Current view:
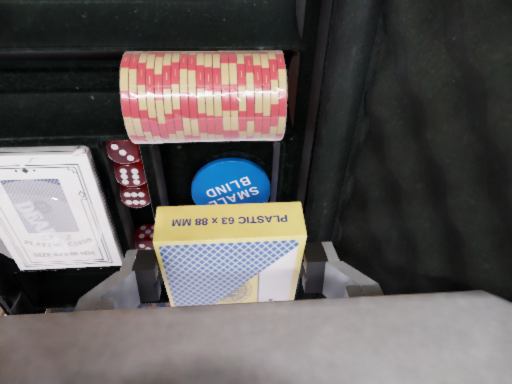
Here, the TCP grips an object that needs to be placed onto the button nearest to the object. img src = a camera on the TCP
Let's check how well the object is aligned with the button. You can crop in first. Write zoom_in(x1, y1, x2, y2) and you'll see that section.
zoom_in(100, 100, 330, 330)
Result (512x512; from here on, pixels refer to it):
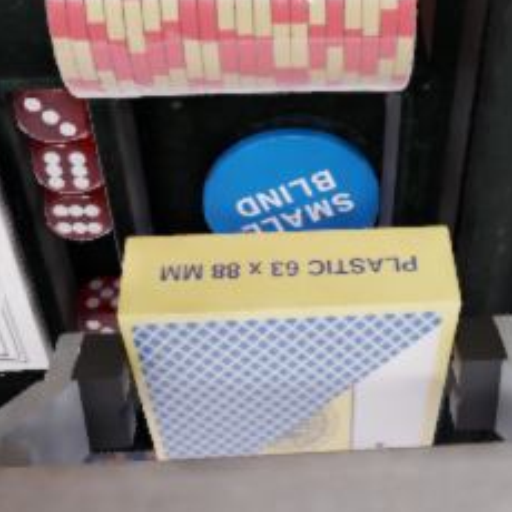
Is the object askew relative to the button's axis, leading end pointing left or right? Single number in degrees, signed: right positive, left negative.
0
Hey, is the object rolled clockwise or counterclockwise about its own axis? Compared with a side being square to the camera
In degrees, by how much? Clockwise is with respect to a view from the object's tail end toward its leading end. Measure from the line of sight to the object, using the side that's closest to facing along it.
0°
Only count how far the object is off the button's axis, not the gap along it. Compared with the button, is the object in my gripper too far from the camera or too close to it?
It's too far from the camera.
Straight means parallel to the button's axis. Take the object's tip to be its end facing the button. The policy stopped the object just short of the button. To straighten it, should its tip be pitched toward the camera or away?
Its tip should be pitched away from the camera.
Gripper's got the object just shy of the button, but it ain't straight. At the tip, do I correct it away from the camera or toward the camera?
Away
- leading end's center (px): (293, 352)
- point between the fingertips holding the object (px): (292, 346)
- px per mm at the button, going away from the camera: 2.7
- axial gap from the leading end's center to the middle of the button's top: 47 mm
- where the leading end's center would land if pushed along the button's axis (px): (288, 217)
